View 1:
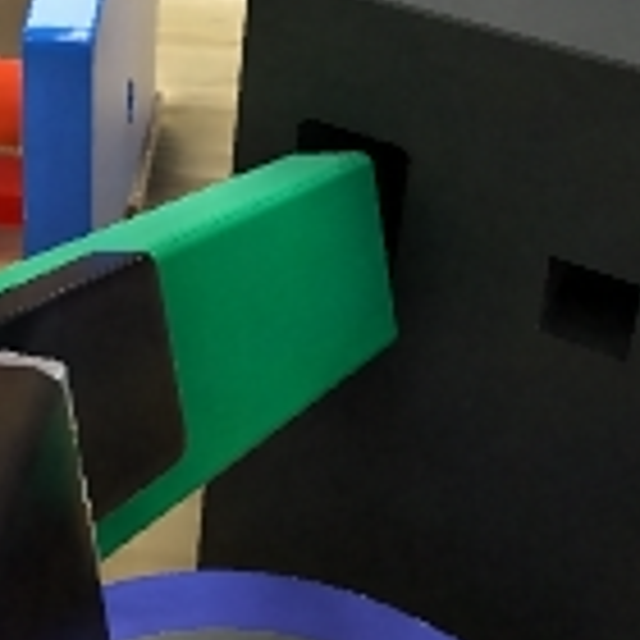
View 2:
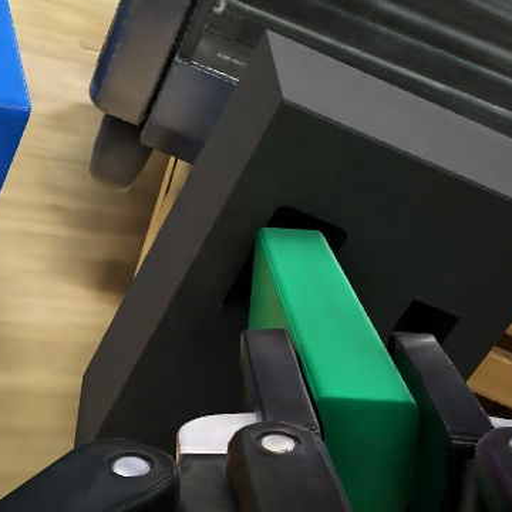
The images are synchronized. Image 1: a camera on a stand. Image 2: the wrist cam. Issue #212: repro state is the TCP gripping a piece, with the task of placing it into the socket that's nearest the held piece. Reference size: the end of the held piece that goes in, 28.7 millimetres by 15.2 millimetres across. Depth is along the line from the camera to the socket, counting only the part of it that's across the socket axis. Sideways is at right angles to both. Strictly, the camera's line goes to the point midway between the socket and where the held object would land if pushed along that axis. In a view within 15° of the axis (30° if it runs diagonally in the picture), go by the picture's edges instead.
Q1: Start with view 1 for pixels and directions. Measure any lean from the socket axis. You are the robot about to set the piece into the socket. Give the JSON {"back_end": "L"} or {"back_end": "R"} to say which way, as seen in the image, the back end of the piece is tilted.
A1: {"back_end": "L"}
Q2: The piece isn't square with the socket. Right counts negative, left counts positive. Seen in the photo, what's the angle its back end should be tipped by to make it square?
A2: -10°
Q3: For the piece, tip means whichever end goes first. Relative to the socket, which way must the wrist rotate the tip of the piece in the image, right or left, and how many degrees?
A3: Left, 10 degrees
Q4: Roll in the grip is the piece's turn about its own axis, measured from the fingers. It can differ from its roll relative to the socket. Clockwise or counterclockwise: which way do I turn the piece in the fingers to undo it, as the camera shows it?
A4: counterclockwise
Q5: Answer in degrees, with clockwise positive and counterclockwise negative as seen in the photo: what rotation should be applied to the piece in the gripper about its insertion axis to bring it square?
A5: -2°
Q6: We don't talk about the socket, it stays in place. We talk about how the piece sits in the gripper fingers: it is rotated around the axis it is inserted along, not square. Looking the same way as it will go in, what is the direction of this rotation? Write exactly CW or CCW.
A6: CW
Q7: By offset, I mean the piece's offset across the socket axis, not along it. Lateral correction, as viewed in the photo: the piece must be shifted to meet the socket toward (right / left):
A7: Left
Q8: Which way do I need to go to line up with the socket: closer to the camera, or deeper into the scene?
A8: Closer to the camera.
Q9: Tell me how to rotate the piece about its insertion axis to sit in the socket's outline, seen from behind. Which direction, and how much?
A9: Clockwise, 21 degrees
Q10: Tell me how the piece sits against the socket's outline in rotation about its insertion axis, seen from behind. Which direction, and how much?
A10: Counterclockwise, 21 degrees
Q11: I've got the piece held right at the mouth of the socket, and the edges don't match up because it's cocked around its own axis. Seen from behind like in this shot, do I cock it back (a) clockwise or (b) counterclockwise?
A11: a
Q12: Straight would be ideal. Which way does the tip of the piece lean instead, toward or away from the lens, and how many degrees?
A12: Away from the lens, 9°
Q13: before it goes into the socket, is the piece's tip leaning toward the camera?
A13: no
